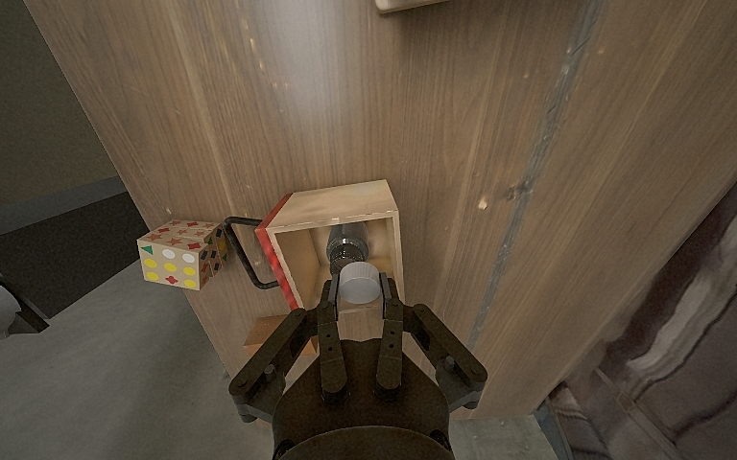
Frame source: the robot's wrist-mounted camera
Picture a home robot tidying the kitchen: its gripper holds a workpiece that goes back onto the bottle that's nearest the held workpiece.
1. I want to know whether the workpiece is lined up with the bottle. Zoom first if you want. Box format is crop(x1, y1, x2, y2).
crop(300, 230, 400, 330)
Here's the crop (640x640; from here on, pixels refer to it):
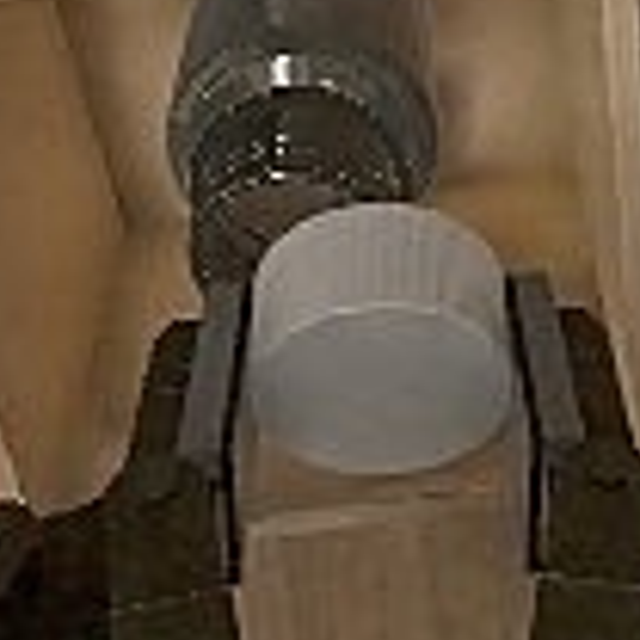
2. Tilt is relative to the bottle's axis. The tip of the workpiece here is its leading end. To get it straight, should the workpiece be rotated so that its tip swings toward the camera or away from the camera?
Away from the camera
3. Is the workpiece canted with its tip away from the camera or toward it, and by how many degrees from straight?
Tip toward the camera, 8°
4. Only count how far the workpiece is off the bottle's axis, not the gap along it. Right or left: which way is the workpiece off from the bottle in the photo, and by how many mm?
Right, 12.6 mm
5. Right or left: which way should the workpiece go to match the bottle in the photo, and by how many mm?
Left, 12.6 mm
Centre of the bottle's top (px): [295, 259]
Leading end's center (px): [379, 291]
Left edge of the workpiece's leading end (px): [253, 290]
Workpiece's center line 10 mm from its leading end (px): [380, 346]
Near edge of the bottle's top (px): [296, 171]
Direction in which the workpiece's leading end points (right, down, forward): [-0.05, -0.60, 0.80]
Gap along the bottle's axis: 0.73 cm
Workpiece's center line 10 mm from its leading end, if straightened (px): [380, 339]
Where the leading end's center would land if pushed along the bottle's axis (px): [379, 259]
